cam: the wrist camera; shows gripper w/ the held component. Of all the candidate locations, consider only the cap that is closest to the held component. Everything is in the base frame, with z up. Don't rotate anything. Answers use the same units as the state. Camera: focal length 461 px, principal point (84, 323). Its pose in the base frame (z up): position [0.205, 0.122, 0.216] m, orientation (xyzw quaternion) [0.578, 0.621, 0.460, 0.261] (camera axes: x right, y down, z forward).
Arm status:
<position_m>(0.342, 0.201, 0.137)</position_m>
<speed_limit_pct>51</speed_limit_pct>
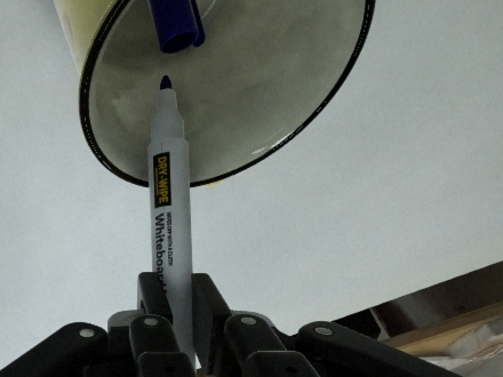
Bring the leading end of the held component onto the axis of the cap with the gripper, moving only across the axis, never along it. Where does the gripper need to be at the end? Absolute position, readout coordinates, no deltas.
(0.343, 0.212, 0.134)
